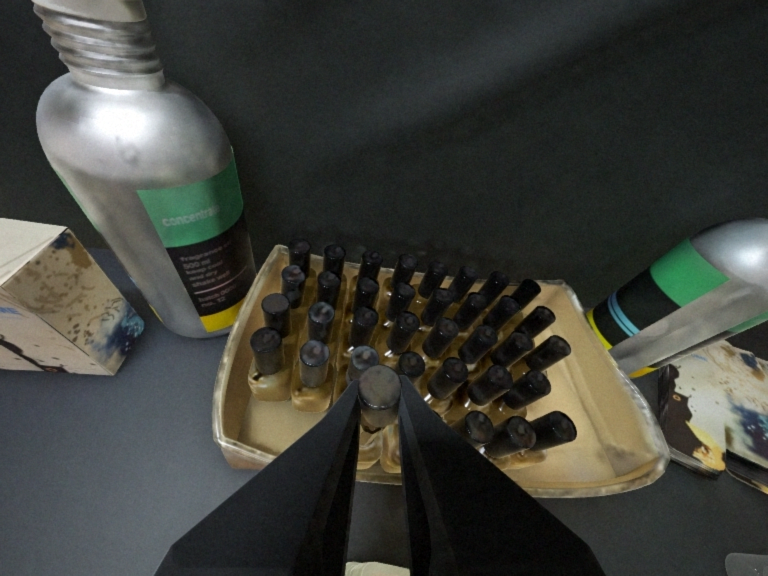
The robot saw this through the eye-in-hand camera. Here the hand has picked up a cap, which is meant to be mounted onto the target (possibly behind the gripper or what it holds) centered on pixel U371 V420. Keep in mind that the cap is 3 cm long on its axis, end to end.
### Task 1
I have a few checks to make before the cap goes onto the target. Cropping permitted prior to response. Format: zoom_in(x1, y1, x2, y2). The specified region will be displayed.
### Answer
zoom_in(330, 360, 430, 460)
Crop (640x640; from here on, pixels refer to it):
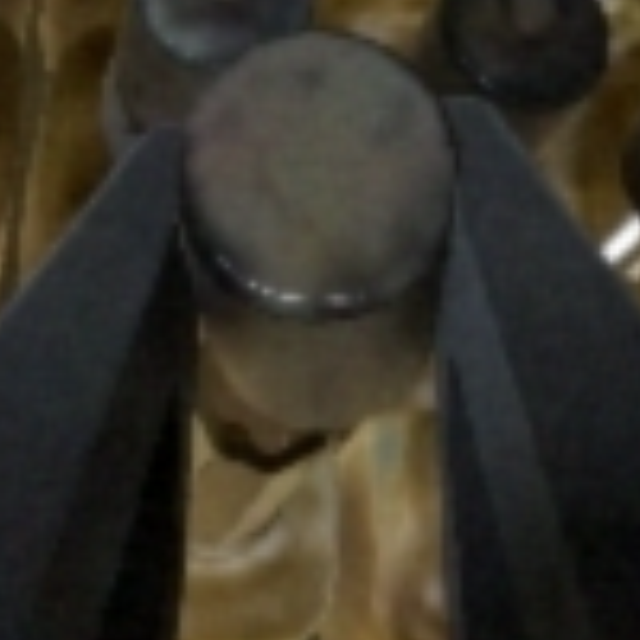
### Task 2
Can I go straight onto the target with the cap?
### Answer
No. Swing the cap's tail end 12.4° right and 3.5° up in the image, pivoting on its bottom. Then guide it straight on.
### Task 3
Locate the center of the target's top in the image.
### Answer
(266, 388)
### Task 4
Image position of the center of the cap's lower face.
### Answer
(322, 304)
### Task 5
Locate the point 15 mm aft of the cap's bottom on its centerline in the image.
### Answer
(320, 240)
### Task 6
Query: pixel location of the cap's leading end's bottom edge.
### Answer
(321, 435)
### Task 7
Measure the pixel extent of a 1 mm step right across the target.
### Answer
13.1
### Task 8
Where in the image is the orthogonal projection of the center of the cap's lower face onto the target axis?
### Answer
(320, 305)
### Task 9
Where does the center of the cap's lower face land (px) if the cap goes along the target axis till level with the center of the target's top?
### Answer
(268, 388)
